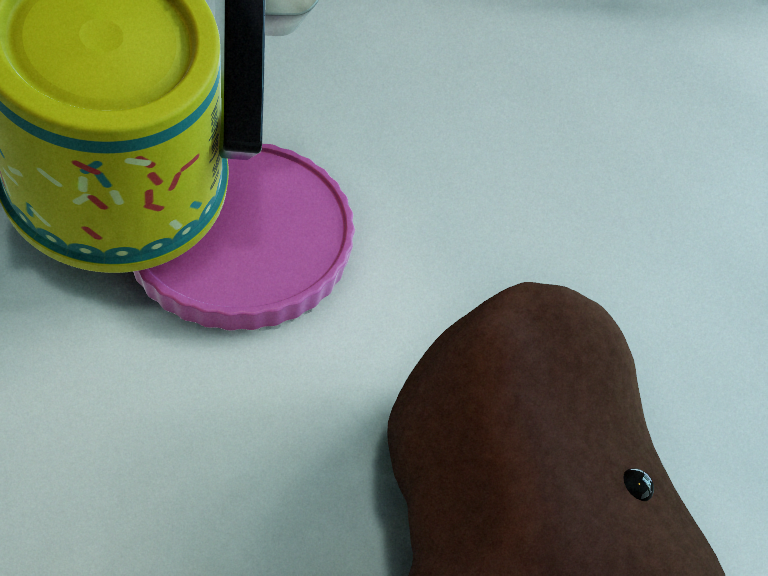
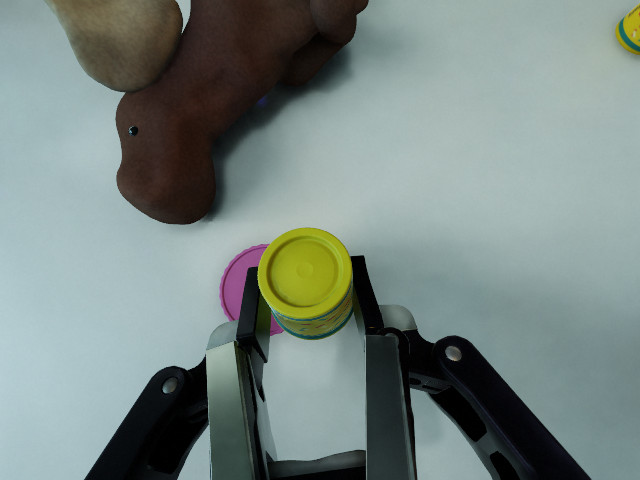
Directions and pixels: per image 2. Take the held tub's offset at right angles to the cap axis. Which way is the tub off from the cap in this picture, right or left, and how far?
Right, 27 mm

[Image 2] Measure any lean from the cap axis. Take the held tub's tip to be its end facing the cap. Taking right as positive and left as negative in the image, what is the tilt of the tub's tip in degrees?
7°

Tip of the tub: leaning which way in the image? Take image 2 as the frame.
Right

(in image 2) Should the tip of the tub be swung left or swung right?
It should be swung left.

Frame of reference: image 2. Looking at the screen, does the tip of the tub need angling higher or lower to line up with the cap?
Higher

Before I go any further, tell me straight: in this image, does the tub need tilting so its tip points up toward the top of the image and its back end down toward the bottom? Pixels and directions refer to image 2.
Yes

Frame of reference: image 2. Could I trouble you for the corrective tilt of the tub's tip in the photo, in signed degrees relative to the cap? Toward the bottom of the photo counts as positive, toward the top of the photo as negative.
-14°

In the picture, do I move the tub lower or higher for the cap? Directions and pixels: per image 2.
Move it higher in the picture.

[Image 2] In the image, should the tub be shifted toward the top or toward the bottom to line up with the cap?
Toward the top
